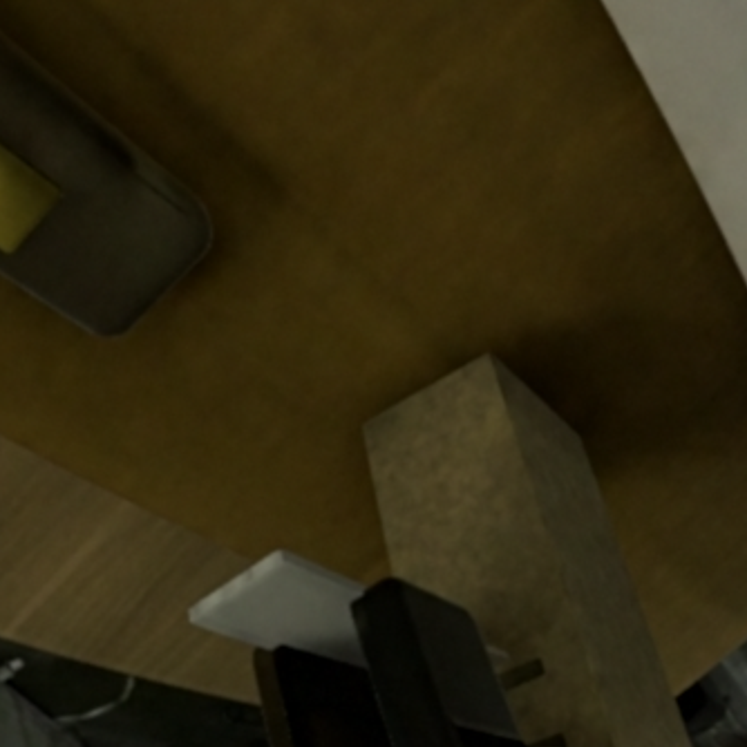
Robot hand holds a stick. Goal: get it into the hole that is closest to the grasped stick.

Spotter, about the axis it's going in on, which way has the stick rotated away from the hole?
Counterclockwise
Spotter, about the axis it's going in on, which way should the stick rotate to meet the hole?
Clockwise
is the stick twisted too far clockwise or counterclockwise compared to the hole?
counterclockwise
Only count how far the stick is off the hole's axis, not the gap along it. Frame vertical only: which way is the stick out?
Toward the top
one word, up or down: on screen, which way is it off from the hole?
up
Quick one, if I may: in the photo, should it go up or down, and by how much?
Down, 0.7 mm
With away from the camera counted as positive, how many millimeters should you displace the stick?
-2.8 mm
